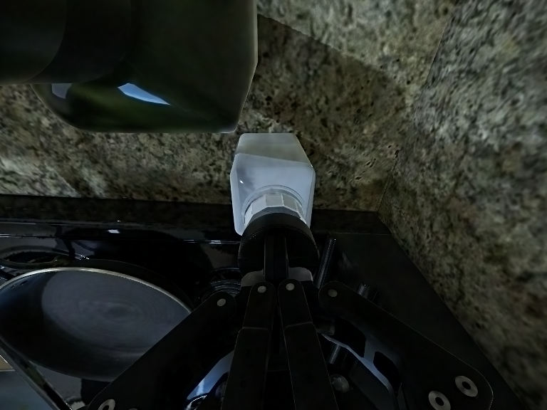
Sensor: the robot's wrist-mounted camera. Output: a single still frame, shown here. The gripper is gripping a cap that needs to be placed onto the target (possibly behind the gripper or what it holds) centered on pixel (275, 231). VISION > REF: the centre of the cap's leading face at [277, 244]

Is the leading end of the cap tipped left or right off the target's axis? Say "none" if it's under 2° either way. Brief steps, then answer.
Leading end at [277, 244]
10 mm back along its center line: [277, 252]
If it were straight, that would be at [277, 254]
The difference has a component of 0.1 px left
At about 1.39 px/mm, that's 0.1 / 1.39 = 0.1 mm
Its tail end leans asin(0.1 / 10) = 1° that way, so its leading end points right
So: none
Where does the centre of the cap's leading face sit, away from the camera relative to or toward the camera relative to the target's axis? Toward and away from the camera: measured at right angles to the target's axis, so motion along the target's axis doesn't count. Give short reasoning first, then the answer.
Leading end at [277, 244], target at [275, 231]
Gap along the axis ≈ 10.3 mm
Pushed straight on, it lands at [276, 236]
Its miss has a component of 5.0 px away from the camera
Scale that way ≈ 1.0 px/mm
Offset = 5.0 / 1.0 = 5.0 mm
So: away
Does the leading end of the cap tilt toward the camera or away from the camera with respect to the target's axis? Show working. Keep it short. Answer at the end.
Leading end at [277, 244]
10 mm back along its center line: [277, 252]
If it were straight, that would be at [277, 254]
The difference has a component of 1.2 px toward the camera
At about 1.04 px/mm, that's 1.2 / 1.04 = 1.2 mm
Its tail end leans asin(1.2 / 10) = 7° that way, so its leading end points away from the camera
So: away
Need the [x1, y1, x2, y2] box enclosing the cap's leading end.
[240, 212, 313, 273]
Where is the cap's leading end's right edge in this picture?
[313, 241]
